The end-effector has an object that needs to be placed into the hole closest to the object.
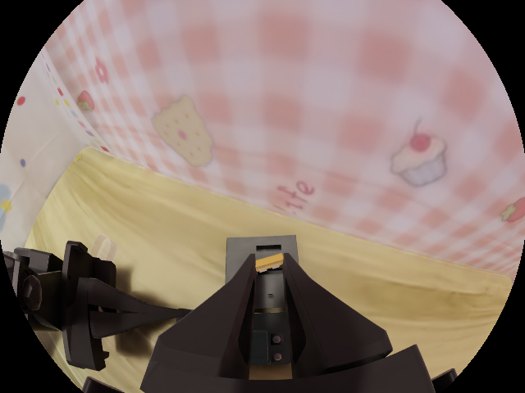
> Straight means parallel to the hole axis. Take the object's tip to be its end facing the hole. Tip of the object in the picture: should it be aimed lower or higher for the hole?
higher
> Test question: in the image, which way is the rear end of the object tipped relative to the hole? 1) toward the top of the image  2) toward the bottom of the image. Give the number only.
1
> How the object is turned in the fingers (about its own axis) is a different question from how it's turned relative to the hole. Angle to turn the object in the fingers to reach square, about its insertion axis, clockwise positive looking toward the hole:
+16°
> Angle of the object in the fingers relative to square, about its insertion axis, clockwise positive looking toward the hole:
-16°
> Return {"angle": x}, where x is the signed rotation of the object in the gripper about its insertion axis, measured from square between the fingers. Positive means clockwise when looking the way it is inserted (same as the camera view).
{"angle": -16}
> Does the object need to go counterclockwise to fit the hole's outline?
No
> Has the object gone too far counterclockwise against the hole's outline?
Yes
